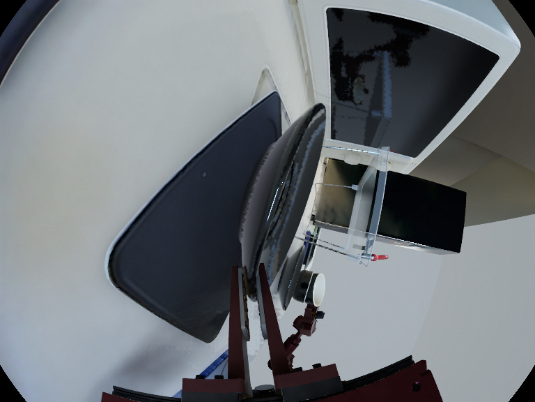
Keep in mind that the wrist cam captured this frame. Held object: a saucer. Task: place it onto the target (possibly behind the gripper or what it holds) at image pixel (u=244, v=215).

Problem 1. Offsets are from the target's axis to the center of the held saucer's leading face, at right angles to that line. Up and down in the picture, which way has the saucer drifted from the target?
Up
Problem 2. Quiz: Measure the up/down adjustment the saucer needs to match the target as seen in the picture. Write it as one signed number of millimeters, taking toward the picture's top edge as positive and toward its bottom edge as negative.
-20 mm
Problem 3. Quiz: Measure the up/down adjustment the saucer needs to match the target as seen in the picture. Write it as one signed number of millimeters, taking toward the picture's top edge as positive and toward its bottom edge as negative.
-20 mm
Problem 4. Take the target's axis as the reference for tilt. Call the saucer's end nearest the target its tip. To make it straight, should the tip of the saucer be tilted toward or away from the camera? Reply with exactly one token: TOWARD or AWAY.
AWAY
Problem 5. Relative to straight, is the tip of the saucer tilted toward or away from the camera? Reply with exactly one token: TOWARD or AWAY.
TOWARD
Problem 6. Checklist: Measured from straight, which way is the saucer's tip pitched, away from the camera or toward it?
The tip is pitched 2.9° toward the camera.
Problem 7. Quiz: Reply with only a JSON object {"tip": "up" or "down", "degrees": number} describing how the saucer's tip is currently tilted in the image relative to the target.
{"tip": "up", "degrees": 6.1}
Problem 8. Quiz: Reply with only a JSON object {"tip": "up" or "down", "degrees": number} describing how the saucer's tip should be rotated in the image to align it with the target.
{"tip": "down", "degrees": 6.1}
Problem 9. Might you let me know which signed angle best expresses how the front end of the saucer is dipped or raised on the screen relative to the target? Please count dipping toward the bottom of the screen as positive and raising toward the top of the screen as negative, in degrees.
-6.1°
